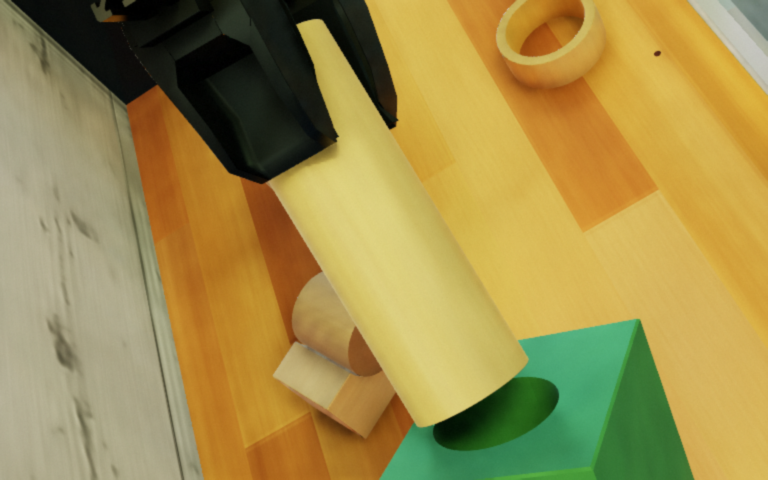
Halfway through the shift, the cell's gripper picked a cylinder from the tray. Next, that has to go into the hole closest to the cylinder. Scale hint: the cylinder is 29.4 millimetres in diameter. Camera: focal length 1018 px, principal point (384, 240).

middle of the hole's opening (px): (495, 412)
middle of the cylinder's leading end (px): (472, 391)
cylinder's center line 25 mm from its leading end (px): (415, 297)
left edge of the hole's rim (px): (433, 436)
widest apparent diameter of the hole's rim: 133 px
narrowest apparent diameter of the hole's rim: 61 px
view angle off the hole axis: 63 deg
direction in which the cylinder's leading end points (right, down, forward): [0.52, 0.85, 0.00]
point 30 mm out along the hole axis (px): (449, 296)
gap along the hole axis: 7 mm
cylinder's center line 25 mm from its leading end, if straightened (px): (433, 294)
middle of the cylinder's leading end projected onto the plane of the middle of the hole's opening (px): (483, 418)
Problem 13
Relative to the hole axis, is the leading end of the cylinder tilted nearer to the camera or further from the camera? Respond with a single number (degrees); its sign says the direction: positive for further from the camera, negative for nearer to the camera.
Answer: -15
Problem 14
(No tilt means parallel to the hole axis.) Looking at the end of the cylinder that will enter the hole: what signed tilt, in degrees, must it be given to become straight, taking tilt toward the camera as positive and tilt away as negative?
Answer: -15°
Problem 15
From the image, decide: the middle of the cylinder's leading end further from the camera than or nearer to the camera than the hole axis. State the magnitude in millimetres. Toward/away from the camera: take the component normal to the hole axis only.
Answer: 1 mm nearer
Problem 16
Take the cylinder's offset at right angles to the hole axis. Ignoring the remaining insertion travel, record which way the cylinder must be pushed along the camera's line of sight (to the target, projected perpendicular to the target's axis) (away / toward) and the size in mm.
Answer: Away, 1 mm
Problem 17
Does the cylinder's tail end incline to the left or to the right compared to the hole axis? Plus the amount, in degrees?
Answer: 10 deg left
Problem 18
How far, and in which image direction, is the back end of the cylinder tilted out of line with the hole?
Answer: 10° to the left
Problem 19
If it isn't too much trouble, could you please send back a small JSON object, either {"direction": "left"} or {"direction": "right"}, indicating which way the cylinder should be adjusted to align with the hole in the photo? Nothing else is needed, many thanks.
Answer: {"direction": "right"}
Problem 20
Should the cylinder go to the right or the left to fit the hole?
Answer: It should go to the right.
